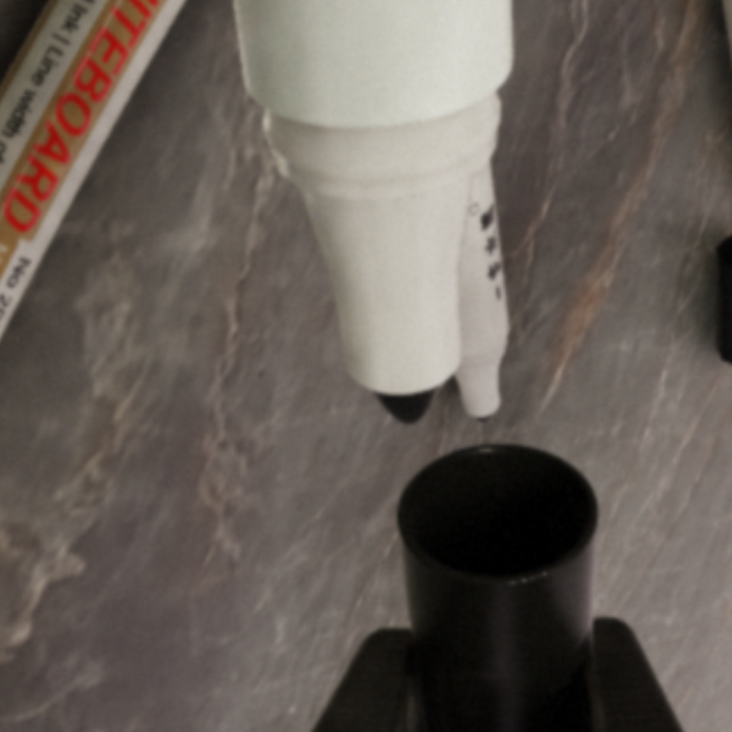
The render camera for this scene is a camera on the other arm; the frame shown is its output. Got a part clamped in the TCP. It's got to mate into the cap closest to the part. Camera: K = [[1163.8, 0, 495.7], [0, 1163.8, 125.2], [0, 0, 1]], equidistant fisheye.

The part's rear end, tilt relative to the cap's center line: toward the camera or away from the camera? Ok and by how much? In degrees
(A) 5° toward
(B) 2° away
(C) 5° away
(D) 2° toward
D

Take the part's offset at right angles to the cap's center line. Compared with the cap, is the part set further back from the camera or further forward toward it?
Further forward

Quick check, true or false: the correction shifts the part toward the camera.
False

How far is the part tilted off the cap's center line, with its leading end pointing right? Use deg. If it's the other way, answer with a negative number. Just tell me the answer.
0
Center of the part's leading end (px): (409, 419)
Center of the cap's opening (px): (497, 508)
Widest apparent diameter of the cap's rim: 175 px
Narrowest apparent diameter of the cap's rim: 121 px
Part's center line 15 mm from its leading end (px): (390, 213)
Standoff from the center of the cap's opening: 11.5 mm
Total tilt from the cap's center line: 2°
